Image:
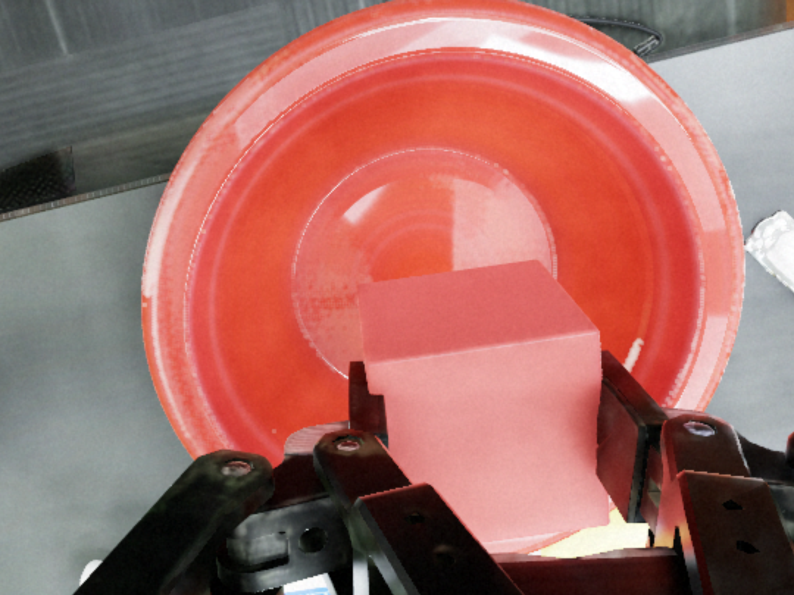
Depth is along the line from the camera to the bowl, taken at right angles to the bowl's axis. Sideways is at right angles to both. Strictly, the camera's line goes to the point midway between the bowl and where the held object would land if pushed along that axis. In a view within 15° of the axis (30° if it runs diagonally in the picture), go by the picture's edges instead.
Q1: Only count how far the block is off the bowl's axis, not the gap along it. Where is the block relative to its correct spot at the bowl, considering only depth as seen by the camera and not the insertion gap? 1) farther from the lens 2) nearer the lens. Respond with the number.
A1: 2
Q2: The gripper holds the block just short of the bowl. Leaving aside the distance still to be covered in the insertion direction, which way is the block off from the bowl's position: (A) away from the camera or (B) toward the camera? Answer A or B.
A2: B
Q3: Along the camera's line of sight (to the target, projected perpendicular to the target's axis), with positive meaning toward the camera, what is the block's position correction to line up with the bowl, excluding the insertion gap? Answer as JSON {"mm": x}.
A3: {"mm": -1}
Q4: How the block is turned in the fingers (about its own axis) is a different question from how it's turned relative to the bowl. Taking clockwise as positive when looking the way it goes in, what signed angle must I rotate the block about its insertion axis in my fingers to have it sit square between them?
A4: 6°
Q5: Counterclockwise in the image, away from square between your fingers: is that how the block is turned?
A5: Yes
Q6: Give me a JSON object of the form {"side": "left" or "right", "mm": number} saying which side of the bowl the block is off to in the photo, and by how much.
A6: {"side": "right", "mm": 1}
